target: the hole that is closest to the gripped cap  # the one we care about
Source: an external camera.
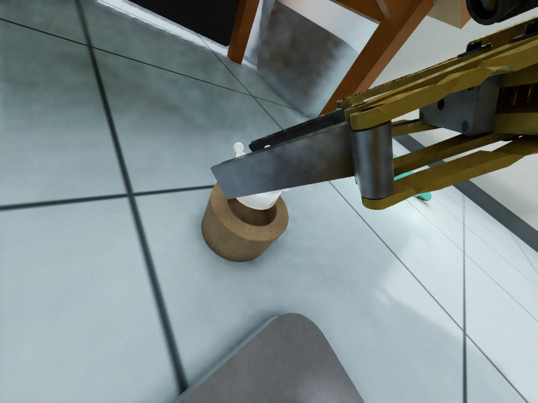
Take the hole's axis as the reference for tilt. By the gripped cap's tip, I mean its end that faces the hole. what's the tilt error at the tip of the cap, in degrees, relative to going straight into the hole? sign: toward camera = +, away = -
+4°
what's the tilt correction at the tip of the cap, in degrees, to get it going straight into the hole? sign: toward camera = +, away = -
-4°
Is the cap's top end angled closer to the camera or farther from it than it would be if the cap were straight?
It's angled farther from the camera.
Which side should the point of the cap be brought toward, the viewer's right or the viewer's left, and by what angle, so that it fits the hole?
The viewer's left, 5°
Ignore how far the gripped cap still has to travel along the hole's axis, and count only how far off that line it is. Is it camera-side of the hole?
No.
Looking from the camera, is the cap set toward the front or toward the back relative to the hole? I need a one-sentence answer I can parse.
It is set toward the back.
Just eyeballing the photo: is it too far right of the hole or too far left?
It's too far left.
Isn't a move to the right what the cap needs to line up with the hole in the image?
Yes
